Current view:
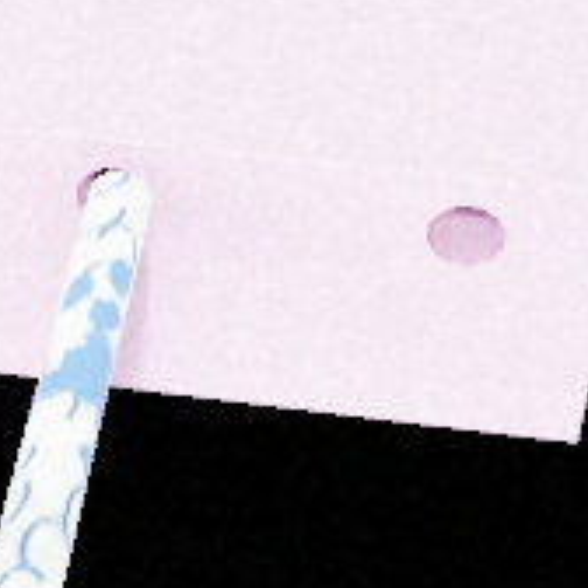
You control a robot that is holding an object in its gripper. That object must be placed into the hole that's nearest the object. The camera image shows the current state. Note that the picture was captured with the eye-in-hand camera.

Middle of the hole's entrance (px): (113, 198)
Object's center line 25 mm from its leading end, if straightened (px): (92, 335)
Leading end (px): (122, 191)
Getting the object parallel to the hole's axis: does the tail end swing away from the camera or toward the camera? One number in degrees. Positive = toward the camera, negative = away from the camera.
0.0
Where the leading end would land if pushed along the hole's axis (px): (123, 185)
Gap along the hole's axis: 1 mm
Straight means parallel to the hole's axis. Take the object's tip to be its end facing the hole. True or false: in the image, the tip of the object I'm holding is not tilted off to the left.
True
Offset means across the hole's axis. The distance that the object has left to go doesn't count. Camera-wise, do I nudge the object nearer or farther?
farther
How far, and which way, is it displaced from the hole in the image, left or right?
1 mm right
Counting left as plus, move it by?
1 mm
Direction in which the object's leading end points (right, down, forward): [0.22, -0.59, 0.78]
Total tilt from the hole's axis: 1.6°
